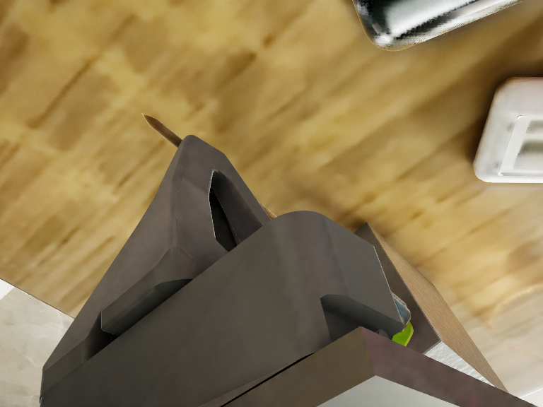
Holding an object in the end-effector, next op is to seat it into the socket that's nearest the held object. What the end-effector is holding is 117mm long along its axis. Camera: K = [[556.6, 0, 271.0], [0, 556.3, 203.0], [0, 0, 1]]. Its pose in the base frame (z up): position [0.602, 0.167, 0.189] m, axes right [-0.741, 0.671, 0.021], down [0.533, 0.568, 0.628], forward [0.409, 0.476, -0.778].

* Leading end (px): [400, 322]
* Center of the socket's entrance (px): [387, 336]
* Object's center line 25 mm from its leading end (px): [355, 286]
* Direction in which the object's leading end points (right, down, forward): [0.71, 0.58, 0.41]

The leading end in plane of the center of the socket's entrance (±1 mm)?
Yes
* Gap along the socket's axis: 0.6 mm
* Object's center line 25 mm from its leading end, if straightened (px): [358, 288]
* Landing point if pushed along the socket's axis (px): [400, 323]
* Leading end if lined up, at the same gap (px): [386, 335]

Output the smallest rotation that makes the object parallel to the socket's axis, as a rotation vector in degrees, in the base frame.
[-4, 0, -3]

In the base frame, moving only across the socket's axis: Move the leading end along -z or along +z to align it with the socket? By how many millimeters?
2.5 mm +z

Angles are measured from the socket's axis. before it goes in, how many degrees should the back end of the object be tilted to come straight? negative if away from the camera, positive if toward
+4°

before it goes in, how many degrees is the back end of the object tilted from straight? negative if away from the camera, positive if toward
-4°

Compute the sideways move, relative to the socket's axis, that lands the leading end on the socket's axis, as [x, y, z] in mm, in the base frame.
[6.3, 0.0, 2.5]
